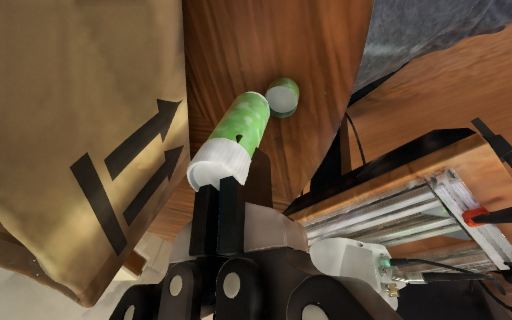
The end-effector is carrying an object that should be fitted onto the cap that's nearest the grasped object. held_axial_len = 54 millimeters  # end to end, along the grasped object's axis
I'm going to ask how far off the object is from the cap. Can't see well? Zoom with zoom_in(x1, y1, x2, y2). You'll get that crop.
zoom_in(150, 10, 350, 210)
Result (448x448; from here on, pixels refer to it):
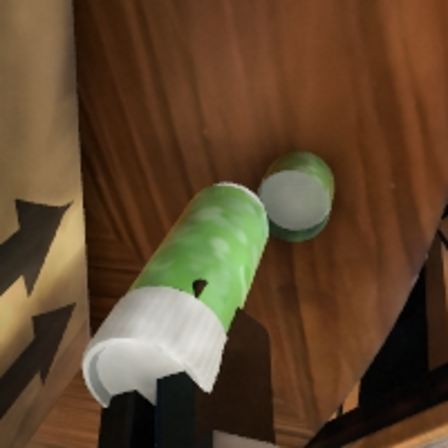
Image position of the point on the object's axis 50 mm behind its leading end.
x=154, y=369
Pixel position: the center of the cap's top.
x=294, y=198
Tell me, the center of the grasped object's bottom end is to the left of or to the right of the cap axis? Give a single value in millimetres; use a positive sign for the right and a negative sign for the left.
-11.7
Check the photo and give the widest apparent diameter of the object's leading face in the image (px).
74 px
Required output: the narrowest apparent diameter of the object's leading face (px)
65 px
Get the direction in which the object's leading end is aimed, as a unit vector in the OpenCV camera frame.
[0.22, -0.62, 0.75]
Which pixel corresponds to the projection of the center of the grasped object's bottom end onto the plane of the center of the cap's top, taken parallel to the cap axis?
x=249, y=183
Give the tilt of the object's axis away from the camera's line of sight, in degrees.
29°
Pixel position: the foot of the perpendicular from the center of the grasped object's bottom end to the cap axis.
x=282, y=233
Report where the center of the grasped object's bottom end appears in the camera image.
x=231, y=216
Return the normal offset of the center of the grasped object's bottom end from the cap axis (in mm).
11.7 mm
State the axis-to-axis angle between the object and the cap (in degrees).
1°
